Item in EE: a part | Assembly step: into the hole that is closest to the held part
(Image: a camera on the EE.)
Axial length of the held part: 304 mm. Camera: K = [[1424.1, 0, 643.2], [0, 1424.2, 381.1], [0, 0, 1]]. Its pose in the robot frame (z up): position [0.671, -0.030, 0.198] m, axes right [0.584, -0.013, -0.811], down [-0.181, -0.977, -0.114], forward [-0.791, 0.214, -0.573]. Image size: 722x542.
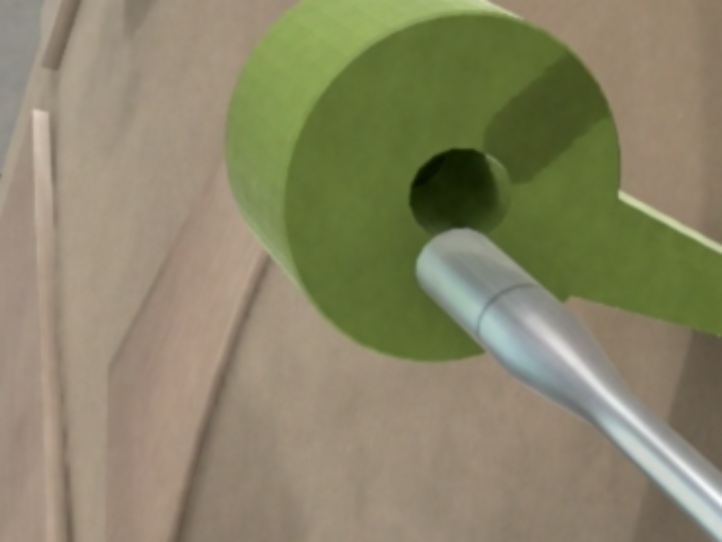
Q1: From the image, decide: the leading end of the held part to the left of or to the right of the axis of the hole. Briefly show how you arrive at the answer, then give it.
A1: Leading end at [455, 263], hole at [461, 195]
Gap along the axis ≈ 13.6 mm
Pushed straight in, it lands at [425, 237]
Its miss has a component of 39.5 px to the left
Scale that way ≈ 5.45 px/mm
Offset = 39.5 / 5.45 = 7.2 mm
Final answer: Left
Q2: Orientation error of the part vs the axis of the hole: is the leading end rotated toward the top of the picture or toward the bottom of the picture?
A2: Up
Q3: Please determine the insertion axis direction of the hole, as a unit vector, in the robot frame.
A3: [-0.82, 0.57, 0.00]
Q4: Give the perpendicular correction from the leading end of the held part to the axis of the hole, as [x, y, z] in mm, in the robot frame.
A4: [4.9, 7.0, -4.4]
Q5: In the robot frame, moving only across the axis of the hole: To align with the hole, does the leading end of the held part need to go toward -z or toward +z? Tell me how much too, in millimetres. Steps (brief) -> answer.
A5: Move to the right ≈ 7.3 mm, along [0.21, 0.30, -0.93]
Move toward the bottom of the picture ≈ -6.3 mm, along [-0.53, -0.77, -0.37]
z: 7.3 × -0.93 + -6.3 × -0.37 = -4.5 mm
Final answer: -z, 4.5 mm
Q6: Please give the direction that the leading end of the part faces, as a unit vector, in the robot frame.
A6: [-0.76, 0.63, 0.16]
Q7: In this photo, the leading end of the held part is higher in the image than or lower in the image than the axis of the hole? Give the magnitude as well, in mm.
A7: Lower, 6.3 mm
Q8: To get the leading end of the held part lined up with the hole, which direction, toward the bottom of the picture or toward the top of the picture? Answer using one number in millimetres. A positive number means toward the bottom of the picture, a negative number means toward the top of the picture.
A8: -6.3
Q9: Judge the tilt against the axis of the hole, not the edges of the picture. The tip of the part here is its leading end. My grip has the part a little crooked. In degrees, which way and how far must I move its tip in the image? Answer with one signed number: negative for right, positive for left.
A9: -6°
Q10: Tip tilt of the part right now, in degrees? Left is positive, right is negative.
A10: +6°
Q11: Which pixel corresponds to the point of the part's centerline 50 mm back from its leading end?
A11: [626, 417]
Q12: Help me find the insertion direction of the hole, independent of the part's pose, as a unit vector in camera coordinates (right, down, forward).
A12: [-0.49, -0.41, 0.77]
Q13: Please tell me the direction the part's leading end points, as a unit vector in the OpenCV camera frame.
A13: [-0.58, -0.50, 0.65]
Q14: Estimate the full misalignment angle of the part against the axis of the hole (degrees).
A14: 10°
